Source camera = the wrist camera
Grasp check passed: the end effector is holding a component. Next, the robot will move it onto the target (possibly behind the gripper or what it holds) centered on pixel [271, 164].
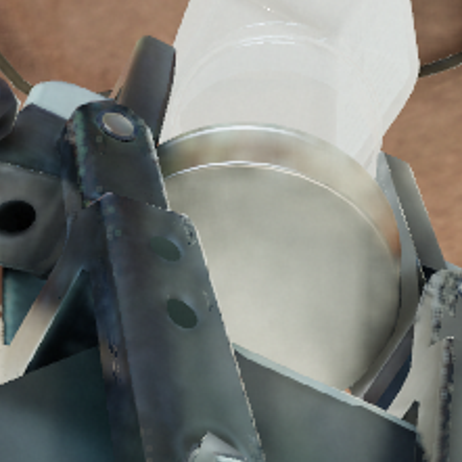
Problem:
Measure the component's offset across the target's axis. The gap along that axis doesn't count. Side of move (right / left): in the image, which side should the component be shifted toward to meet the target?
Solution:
Right

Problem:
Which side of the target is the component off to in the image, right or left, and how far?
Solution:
Left, 2 mm

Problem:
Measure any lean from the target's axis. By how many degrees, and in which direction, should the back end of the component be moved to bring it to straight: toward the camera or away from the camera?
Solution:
1.7°, away from the camera
